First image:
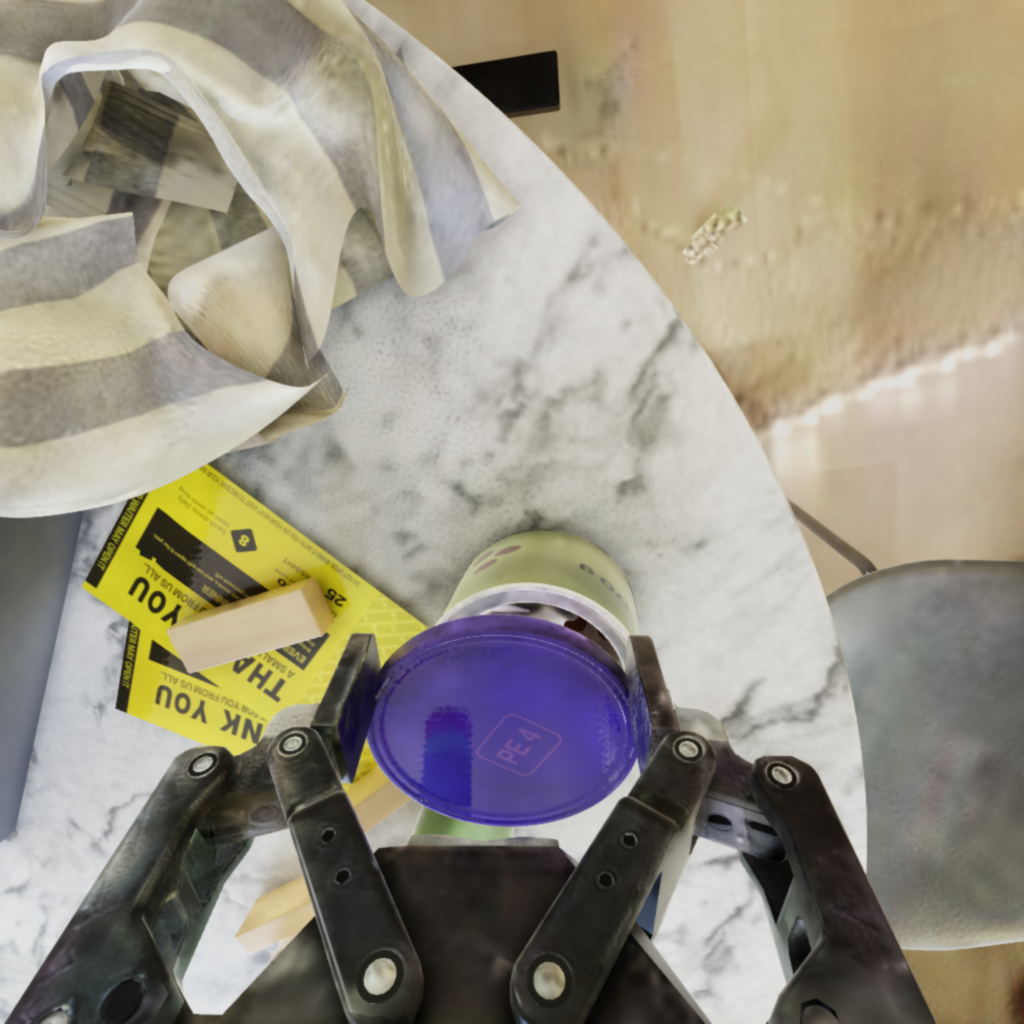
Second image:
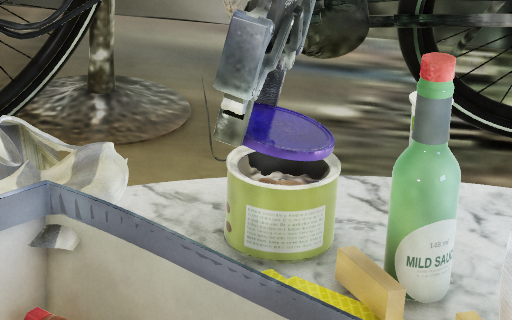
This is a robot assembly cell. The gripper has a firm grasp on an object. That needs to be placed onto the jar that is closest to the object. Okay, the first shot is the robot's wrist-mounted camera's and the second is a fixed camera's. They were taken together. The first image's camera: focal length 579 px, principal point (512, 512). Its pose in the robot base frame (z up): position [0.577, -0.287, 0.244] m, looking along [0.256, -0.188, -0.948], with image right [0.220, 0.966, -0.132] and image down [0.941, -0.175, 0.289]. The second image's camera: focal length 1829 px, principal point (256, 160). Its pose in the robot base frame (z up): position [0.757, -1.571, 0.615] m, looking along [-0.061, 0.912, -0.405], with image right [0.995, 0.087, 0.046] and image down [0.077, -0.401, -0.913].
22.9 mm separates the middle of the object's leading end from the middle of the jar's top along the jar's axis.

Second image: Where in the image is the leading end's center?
(276, 135)
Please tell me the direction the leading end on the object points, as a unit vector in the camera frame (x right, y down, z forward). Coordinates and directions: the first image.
[0.04, -0.46, 0.89]
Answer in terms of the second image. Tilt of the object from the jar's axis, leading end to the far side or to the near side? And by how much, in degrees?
near side, 2°
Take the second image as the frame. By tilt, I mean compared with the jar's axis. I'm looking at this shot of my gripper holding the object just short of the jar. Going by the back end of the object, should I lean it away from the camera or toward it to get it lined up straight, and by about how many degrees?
Toward the camera, 2°
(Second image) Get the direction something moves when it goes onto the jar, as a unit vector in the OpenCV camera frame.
[-0.05, 0.91, 0.41]
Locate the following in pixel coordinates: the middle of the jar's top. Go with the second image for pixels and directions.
(283, 161)
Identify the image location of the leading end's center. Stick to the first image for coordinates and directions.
(503, 721)
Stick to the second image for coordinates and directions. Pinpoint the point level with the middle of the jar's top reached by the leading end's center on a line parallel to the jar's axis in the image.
(274, 163)
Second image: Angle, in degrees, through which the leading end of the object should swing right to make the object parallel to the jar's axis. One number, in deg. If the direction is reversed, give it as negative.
12
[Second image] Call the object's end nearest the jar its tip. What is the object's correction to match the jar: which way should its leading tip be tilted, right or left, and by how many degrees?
Right, 12 degrees
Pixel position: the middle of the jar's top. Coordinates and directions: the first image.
(530, 695)
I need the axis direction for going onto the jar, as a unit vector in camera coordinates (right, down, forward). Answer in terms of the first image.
[0.13, -0.29, 0.95]
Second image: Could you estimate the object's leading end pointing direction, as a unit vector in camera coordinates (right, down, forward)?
[-0.25, 0.90, 0.36]
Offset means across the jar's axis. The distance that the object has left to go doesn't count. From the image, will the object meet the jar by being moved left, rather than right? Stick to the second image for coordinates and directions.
No
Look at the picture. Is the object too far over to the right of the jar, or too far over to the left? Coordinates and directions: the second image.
left
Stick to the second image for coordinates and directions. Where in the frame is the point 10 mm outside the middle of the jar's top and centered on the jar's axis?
(284, 149)
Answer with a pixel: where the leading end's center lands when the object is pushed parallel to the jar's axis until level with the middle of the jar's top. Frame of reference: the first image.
(512, 681)
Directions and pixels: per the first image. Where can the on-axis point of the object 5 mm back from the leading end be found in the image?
(502, 733)
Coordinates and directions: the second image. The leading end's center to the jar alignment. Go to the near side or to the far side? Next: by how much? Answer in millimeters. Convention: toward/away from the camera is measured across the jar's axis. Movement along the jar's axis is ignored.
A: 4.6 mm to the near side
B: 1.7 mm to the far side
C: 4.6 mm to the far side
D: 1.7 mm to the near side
C
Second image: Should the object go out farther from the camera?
Yes
